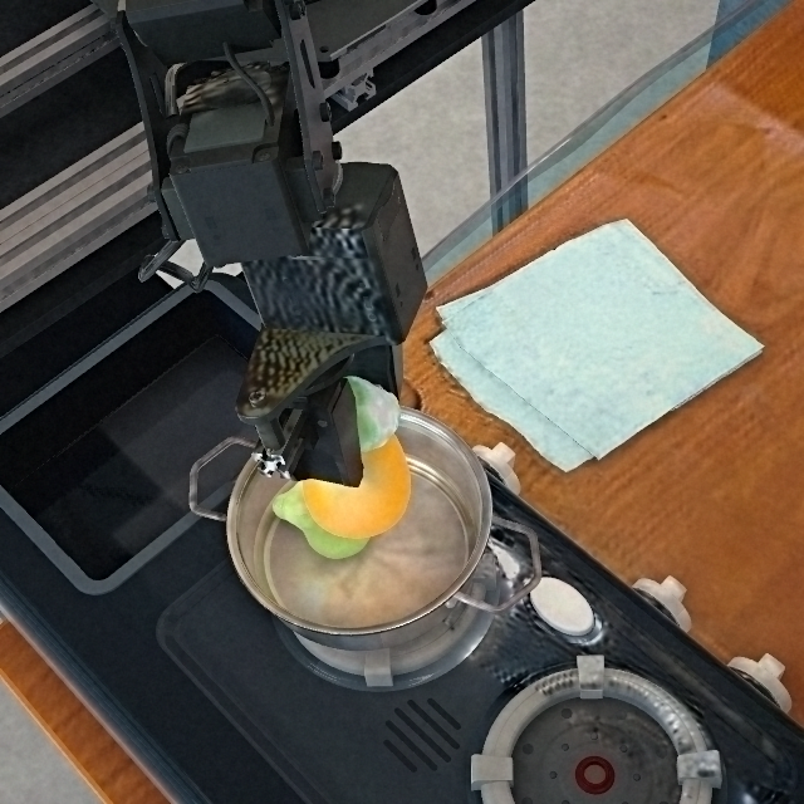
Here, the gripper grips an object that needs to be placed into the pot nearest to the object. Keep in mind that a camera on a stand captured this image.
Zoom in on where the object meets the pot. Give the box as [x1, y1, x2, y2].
[210, 320, 650, 760]
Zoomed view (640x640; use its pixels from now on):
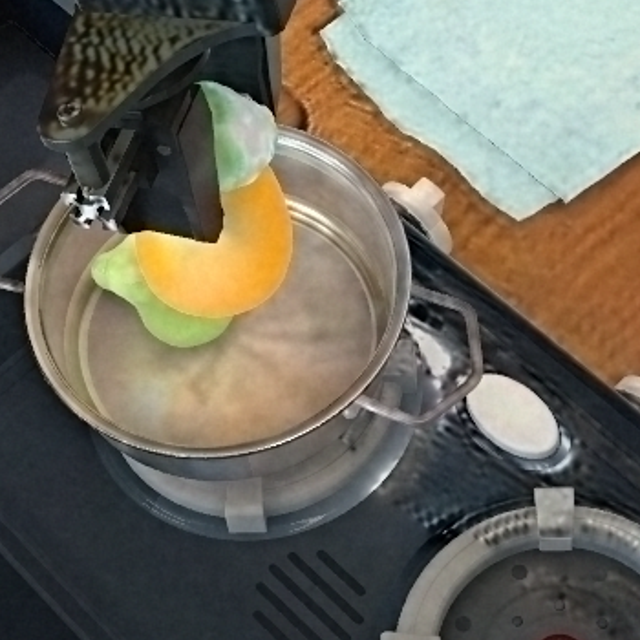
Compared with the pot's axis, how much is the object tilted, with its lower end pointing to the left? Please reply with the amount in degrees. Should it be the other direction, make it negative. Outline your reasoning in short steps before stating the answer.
Lower end at [215, 261]
10 mm back along its center line: [213, 236]
If it were straight, that would be at [210, 240]
The difference has a component of 4.0 px to the right
At about 4.04 px/mm, that's 4.0 / 4.04 = 1.0 mm
Its top leans asin(1.0 / 10) = 6° that way, so its lower end points to the left
=> +6
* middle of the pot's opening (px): [215, 279]
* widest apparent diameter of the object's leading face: 146 px
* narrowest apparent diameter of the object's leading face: 116 px
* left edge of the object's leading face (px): [143, 273]
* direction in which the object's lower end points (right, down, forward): [0.01, 0.66, 0.75]
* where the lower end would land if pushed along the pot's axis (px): [219, 280]
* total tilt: 7 degrees
